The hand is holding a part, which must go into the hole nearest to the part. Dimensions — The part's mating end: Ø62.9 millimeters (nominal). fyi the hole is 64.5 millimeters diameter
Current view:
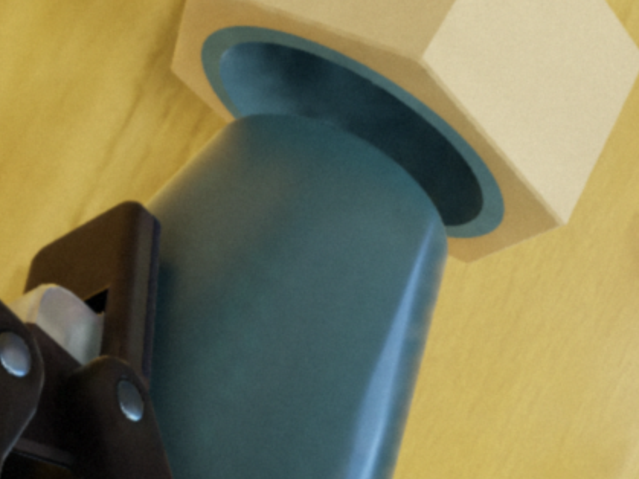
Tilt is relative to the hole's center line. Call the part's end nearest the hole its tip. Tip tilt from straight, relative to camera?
15° away from the camera.
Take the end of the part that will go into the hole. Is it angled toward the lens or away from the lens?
Away from the lens
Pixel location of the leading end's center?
(326, 204)
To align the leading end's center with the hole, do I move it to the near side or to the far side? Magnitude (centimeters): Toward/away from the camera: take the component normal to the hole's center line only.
Near side, 0.01 cm
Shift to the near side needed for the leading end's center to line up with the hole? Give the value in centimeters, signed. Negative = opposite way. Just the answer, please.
0.01
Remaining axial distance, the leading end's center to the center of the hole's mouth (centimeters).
1.45 cm
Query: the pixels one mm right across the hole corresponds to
4.6
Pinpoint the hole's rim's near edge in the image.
(378, 85)
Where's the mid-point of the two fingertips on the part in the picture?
(230, 335)
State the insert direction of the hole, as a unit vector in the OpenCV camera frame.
[0.49, -0.78, 0.39]
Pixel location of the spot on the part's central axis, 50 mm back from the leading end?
(208, 413)
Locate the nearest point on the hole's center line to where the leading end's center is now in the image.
(312, 195)
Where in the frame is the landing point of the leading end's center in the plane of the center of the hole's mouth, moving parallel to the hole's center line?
(360, 149)
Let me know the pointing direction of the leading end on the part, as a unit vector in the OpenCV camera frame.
[0.41, -0.67, 0.62]
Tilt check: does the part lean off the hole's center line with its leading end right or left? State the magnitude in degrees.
Left, 1 deg
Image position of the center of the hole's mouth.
(346, 140)
